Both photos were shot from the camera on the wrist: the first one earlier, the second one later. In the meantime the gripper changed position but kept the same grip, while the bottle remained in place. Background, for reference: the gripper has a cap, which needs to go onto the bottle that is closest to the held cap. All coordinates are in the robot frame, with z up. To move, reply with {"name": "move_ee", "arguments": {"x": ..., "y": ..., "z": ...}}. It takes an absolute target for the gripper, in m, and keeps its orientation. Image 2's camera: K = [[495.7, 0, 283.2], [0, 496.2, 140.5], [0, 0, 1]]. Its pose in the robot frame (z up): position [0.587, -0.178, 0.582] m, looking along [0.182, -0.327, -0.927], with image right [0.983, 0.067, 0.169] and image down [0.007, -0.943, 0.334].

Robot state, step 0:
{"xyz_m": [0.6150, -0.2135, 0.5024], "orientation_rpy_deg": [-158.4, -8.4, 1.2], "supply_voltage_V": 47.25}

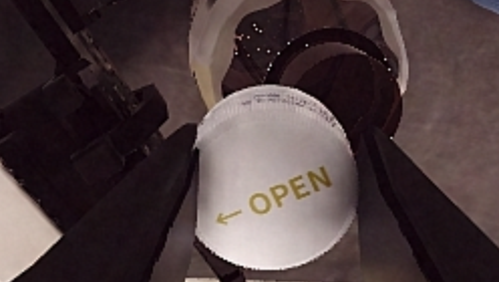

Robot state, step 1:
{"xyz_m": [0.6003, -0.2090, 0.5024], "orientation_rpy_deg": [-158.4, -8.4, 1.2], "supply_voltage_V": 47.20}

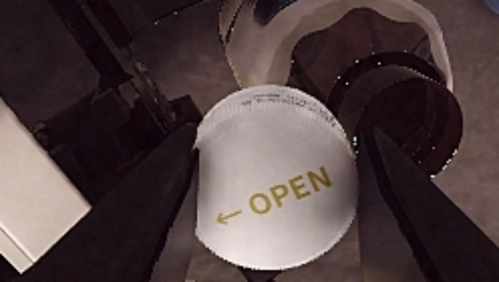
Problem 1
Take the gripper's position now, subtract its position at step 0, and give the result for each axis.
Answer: [-0.0147, 0.0045, 0.0000]
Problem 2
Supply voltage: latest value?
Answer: 47.20 V
